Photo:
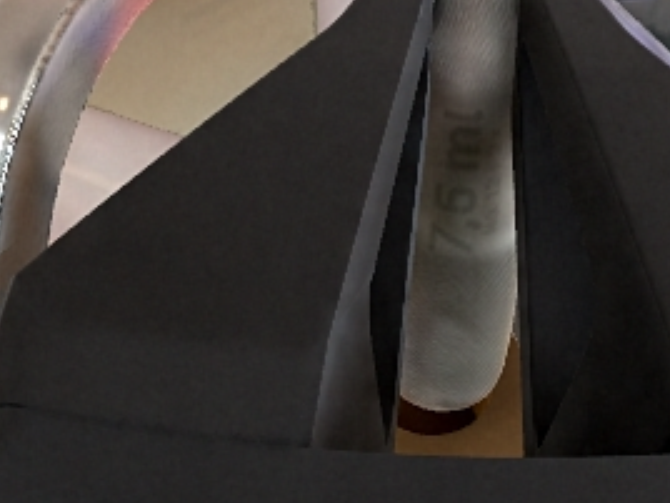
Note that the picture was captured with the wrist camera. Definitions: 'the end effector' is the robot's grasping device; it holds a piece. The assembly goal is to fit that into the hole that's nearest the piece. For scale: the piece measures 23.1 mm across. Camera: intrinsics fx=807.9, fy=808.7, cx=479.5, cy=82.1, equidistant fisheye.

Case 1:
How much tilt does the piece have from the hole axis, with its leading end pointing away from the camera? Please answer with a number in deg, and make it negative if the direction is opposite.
-8
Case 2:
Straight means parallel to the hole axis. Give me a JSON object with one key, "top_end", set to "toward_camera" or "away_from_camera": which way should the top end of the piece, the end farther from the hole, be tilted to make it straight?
{"top_end": "toward_camera"}
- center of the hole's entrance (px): (430, 380)
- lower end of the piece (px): (441, 370)
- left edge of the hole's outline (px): (368, 373)
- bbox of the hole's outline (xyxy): [367, 328, 493, 435]
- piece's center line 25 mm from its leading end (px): (449, 279)
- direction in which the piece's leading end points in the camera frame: [-0.09, 0.85, 0.53]
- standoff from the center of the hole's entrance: 5.0 mm
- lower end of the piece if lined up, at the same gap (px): (431, 367)
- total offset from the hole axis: 2.0 mm
